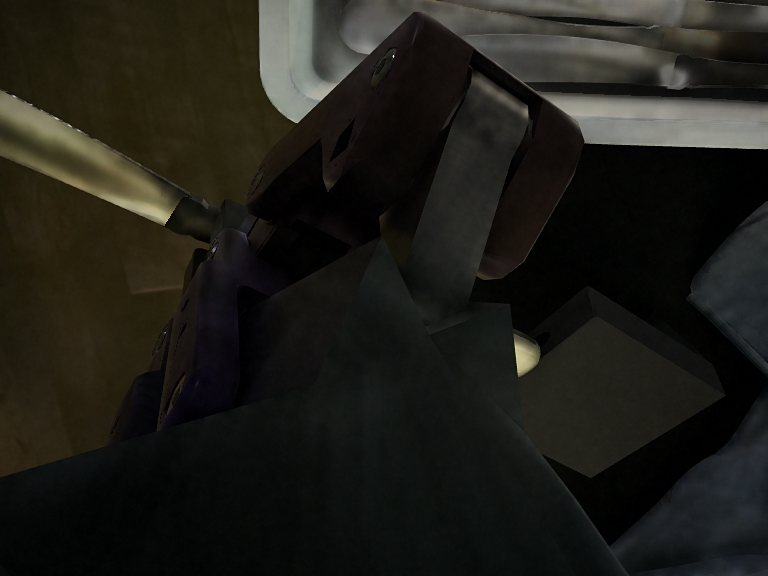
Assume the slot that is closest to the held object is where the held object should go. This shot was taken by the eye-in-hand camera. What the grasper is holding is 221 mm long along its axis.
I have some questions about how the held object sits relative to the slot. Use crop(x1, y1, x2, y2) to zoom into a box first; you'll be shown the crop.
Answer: crop(470, 280, 620, 430)
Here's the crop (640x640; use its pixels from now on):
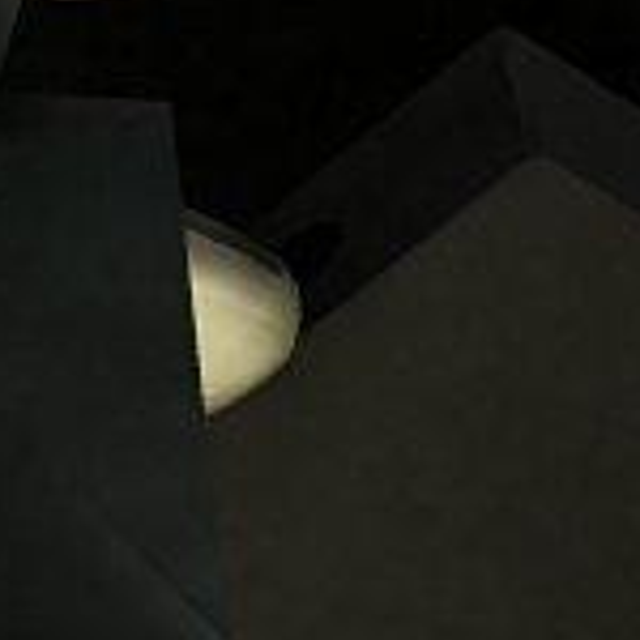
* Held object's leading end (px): (259, 374)
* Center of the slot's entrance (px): (240, 308)
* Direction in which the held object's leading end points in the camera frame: [0.81, 0.37, 0.46]
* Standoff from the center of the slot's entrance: 2.8 mm
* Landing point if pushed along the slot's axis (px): (287, 389)
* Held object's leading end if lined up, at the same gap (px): (213, 293)
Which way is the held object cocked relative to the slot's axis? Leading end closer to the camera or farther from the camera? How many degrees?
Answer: 6 degrees farther
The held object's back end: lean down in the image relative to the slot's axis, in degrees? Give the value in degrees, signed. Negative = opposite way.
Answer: 3
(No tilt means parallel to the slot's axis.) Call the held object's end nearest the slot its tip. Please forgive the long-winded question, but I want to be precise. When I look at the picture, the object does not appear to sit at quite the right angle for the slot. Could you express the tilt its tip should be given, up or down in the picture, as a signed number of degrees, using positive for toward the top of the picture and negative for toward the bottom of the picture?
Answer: -3°
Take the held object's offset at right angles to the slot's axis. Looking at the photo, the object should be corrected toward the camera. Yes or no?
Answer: No
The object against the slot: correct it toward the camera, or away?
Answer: away
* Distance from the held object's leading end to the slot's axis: 11.0 mm
